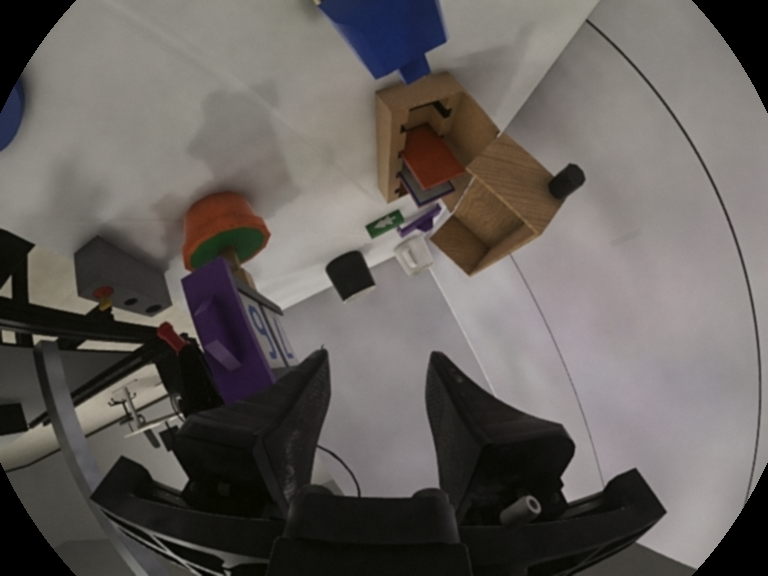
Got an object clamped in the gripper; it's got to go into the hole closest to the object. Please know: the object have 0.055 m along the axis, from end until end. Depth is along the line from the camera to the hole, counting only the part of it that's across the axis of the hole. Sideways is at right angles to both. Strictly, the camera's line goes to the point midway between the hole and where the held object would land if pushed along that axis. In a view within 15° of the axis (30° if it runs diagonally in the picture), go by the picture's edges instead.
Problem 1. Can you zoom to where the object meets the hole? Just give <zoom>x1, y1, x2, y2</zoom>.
<zoom>120, 260, 220, 360</zoom>
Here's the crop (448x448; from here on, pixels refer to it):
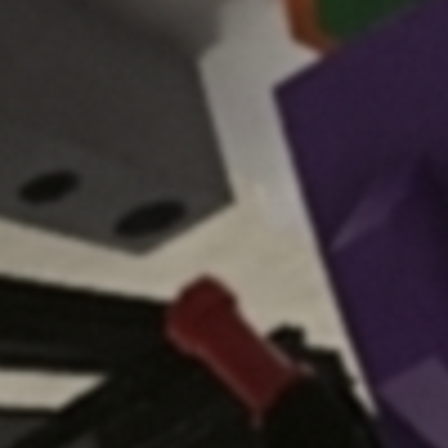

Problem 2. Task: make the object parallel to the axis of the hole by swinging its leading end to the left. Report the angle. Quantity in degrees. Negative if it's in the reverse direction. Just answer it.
-24

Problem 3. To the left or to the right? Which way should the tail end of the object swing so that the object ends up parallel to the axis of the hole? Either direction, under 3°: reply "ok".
left

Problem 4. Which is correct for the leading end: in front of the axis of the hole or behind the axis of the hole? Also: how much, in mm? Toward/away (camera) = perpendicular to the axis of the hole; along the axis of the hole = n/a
Unclear from this view: probably between 9.0 mm in front and 5.0 mm behind. I'd look again from closer, or from another side.

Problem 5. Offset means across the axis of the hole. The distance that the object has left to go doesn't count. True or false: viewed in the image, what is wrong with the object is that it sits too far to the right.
True

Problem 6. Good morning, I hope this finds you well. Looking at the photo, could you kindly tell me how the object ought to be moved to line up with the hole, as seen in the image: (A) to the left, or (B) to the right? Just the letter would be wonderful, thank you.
A
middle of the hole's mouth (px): [150, 219]
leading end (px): [191, 302]
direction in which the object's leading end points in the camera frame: [-0.81, -0.58, -0.01]
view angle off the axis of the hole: 69°
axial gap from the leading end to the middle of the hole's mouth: 24.1 mm
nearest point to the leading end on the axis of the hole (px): [176, 305]
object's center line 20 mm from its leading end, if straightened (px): [215, 375]
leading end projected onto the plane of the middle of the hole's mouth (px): [166, 217]
